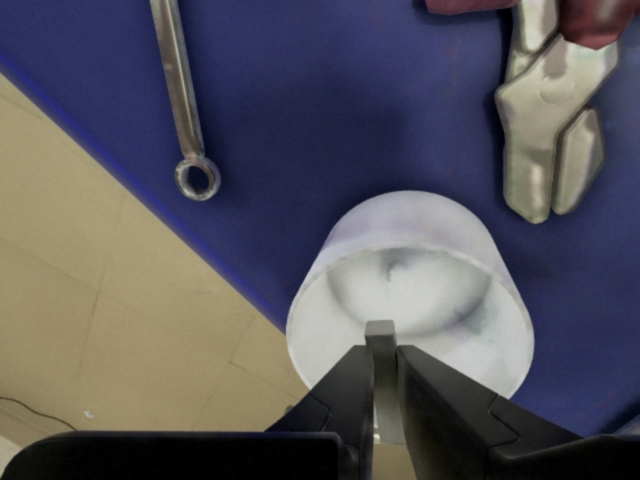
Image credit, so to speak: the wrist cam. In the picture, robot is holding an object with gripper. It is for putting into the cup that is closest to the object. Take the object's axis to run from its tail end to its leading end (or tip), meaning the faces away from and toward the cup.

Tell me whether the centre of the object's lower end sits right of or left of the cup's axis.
left
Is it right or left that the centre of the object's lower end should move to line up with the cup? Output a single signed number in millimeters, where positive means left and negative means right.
-3.6
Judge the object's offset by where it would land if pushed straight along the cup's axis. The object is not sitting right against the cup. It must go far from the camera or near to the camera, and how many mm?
Near to the camera, by 1.0 mm.
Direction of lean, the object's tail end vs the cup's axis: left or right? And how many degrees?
0.5° right
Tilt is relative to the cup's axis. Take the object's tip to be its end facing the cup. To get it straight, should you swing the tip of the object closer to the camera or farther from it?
closer
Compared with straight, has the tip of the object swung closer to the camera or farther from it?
farther
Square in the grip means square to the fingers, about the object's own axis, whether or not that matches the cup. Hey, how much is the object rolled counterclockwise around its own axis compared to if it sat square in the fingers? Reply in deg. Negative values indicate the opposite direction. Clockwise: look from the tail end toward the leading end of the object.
7.6
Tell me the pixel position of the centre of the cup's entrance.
(401, 349)
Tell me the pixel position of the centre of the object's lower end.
(387, 374)
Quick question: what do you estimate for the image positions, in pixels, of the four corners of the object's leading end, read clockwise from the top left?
(366, 319), (394, 318), (406, 423), (380, 423)
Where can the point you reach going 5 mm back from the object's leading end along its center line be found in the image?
(386, 386)
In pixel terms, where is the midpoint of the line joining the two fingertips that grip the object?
(378, 366)
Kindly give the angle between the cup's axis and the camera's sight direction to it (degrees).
41.0
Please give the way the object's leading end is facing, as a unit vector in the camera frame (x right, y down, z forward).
[0.19, -0.35, 0.92]
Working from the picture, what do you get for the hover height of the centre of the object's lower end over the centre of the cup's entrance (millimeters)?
8.8
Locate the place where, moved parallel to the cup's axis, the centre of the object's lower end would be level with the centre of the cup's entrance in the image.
(388, 351)
